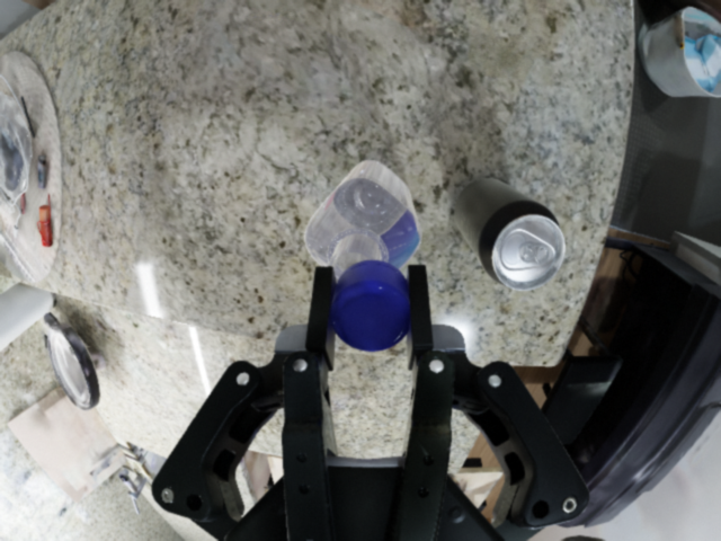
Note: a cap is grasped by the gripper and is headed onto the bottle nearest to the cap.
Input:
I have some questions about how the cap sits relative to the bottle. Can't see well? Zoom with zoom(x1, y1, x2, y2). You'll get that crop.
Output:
zoom(300, 210, 450, 360)
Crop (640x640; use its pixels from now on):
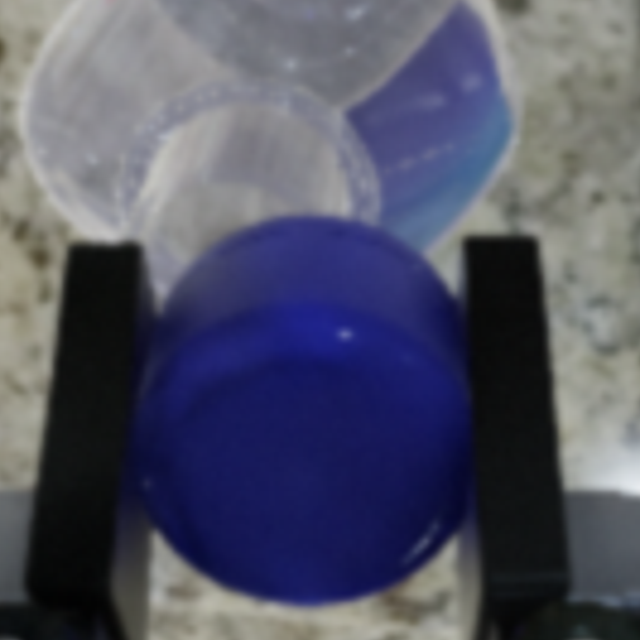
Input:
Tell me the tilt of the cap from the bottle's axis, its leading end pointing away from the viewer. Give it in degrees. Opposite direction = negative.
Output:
+1.4
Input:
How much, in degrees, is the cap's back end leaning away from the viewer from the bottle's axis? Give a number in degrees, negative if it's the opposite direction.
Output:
-1.4
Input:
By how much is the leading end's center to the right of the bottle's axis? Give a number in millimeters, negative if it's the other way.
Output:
+10
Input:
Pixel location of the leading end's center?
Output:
[311, 360]
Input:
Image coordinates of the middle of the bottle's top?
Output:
[229, 273]
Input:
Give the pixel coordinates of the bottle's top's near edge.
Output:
[246, 167]
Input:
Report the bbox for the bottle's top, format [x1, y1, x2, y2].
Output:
[116, 166, 343, 372]
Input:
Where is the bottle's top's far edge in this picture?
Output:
[214, 372]
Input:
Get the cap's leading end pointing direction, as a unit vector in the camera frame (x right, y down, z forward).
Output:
[0.06, -0.40, 0.92]
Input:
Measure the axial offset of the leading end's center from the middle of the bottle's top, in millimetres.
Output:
18 mm
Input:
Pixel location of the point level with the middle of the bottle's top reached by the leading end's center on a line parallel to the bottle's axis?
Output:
[319, 279]
